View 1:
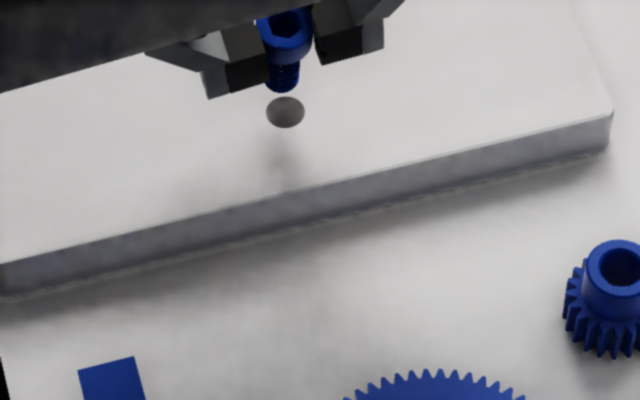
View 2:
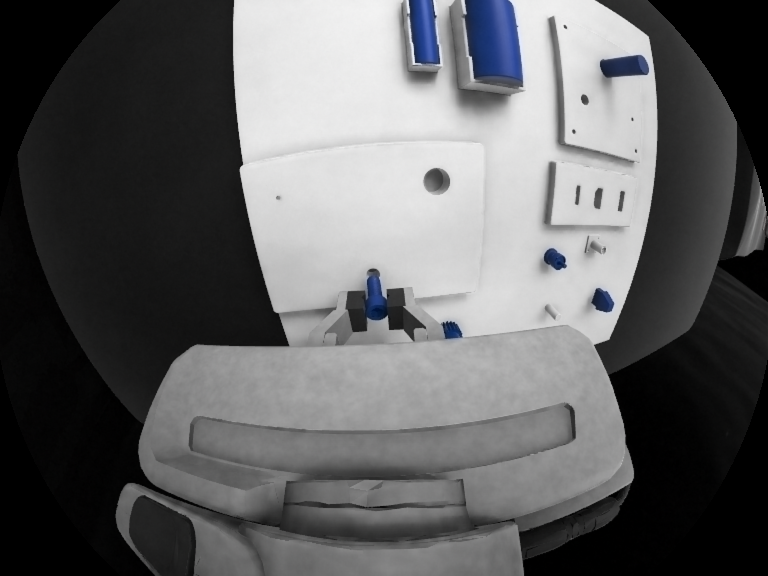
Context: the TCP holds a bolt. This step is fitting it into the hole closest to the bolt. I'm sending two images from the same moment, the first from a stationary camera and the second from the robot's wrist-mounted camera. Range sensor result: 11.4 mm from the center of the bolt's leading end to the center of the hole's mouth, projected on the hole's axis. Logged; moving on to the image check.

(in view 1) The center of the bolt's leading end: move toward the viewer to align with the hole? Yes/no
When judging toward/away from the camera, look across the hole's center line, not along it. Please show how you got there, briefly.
View 1: leading end at (281, 77), hole at (285, 112)
View 2: leading end at (373, 280), hole at (373, 274)
Let g be the gap along the axis, d the offset away from view 1's camera, and s the offset to the right in view 1
s ≈ -0.6 mm
In view 1 it looks 7.9 mm out along the axis: 0.59 g + 0.81 d = 7.9
In view 2 it looks 3.6 mm out along the axis: 0.44 g - 0.87 d + 0.23 s = 3.6
Solving: g = 11.4 mm, d = 1.5 mm
=> Yes
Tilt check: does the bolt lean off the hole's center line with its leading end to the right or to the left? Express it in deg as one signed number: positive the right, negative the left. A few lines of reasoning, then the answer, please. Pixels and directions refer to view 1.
Leading end at (281, 77)
20 mm back along its center line: (283, 39)
If it were straight, that would be at (278, 24)
The difference has a component of 4.3 px to the right
At about 4.48 px/mm, that's 4.3 / 4.48 = 1.0 mm
Its back end leans asin(1.0 / 20) = 3° that way, so its leading end points to the left
=> -3
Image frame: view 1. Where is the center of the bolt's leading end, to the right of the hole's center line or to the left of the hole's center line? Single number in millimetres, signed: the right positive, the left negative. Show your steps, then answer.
Leading end at (281, 77), hole at (285, 112)
Gap along the axis ≈ 11.4 mm
Pushed straight in, it lands at (282, 107)
Its miss has a component of 2.6 px to the left
Scale that way ≈ 4.23 px/mm
Offset = 2.6 / 4.23 = 0.6 mm
=> -0.6
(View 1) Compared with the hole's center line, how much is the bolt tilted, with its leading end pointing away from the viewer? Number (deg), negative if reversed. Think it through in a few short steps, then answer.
Leading end at (281, 77)
20 mm back along its center line: (283, 39)
If it were straight, that would be at (278, 24)
The difference has a component of 14.3 px toward the viewer
At about 3.53 px/mm, that's 14.3 / 3.53 = 4.1 mm
Its back end leans asin(4.1 / 20) = 12° that way, so its leading end points away from the viewer
=> 12
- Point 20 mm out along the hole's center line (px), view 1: (283, 60)
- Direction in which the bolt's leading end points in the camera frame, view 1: [-0.05, 0.37, 0.93]
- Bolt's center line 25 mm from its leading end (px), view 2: (376, 309)
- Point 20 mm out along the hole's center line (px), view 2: (374, 289)
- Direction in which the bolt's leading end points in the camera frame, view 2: [-0.10, -0.65, 0.75]
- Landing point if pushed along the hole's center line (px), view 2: (372, 272)
